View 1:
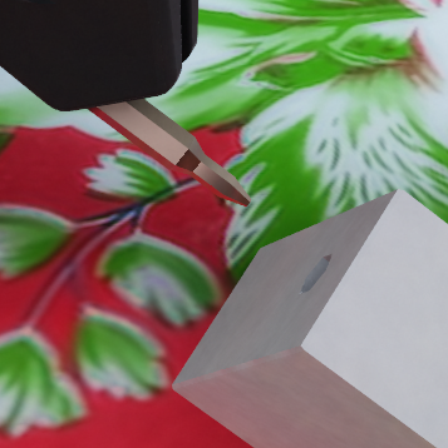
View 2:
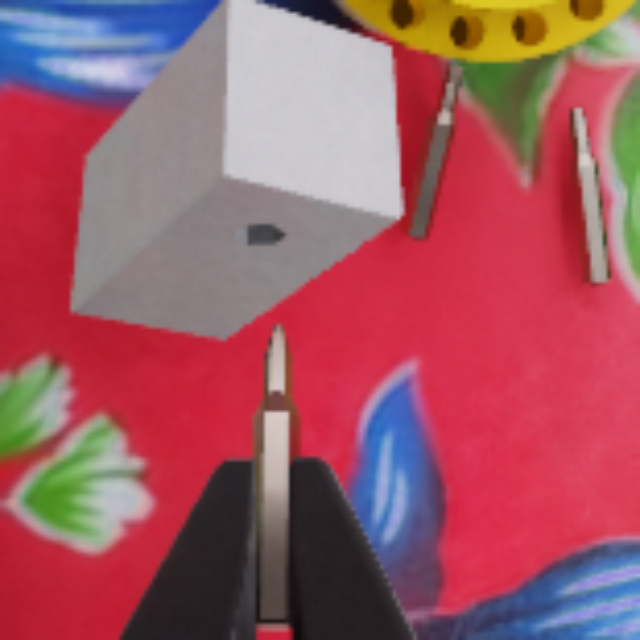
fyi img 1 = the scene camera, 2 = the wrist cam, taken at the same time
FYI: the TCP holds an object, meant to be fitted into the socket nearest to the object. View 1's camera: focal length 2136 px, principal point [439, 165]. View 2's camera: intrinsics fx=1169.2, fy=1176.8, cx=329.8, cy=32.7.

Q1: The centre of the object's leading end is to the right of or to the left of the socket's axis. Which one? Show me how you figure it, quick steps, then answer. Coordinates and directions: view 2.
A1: Leading end at [278, 325], socket at [259, 234]
Gap along the axis ≈ 11.6 mm
Pushed straight in, it lands at [278, 218]
Its miss has a component of 18.4 px right
Scale that way ≈ 9.34 px/mm
Offset = 18.4 / 9.34 = 2.0 mm
So: right
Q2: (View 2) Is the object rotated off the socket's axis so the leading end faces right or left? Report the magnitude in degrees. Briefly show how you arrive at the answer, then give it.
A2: Leading end at [278, 325]
20 mm back along its center line: [275, 541]
If it were straight, that would be at [278, 540]
The difference has a component of 3.4 px left
At about 11.04 px/mm, that's 3.4 / 11.04 = 0.3 mm
Its rear end leans asin(0.3 / 20) = 1° that way, so its leading end points right
So: right, 1°
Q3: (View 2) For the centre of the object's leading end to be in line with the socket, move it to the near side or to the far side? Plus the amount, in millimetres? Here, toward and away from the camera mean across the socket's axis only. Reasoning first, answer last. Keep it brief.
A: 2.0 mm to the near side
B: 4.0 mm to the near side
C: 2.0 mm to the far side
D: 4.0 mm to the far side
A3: View 2: leading end at [278, 325], socket at [259, 234]
View 1: leading end at [248, 203], socket at [316, 273]
Let g be the gap along the axis, d the offset away from view 2's camera, and s the offset to the right in view 2
s ≈ 2.0 mm
In view 2 it looks 8.9 mm out along the axis: 0.91 g + 0.42 d = 8.9
In view 1 it looks -1.7 mm across the axis (down is positive): 0.75 d + 0.66 s = -1.7
Solving: g = 11.6 mm, d = -4.0 mm
So: D
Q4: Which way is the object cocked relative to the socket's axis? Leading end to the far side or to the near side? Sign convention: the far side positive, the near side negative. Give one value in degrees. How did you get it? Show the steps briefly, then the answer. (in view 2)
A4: Leading end at [278, 325]
20 mm back along its center line: [275, 541]
If it were straight, that would be at [278, 540]
The difference has a component of 0.9 px to the far side
At about 2.33 px/mm, that's 0.9 / 2.33 = 0.4 mm
Its rear end leans asin(0.4 / 20) = 1° that way, so its leading end points to the near side
So: -1
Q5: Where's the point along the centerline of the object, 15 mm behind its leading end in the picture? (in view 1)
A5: [136, 119]
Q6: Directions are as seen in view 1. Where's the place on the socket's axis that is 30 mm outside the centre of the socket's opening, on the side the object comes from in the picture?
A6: [98, 110]
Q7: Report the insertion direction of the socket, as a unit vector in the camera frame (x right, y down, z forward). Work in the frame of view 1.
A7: [0.76, 0.60, 0.25]
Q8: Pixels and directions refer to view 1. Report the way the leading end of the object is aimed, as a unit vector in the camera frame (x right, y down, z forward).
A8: [0.77, 0.60, 0.23]
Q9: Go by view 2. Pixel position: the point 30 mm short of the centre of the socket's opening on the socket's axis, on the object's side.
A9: [257, 530]
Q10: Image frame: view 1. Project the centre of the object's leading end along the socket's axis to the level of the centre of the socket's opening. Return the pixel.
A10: [332, 266]
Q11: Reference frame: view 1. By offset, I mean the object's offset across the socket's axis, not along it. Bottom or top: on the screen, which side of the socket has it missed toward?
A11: top
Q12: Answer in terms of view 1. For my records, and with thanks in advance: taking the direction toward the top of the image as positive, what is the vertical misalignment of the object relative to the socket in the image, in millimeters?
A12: +1.7 mm
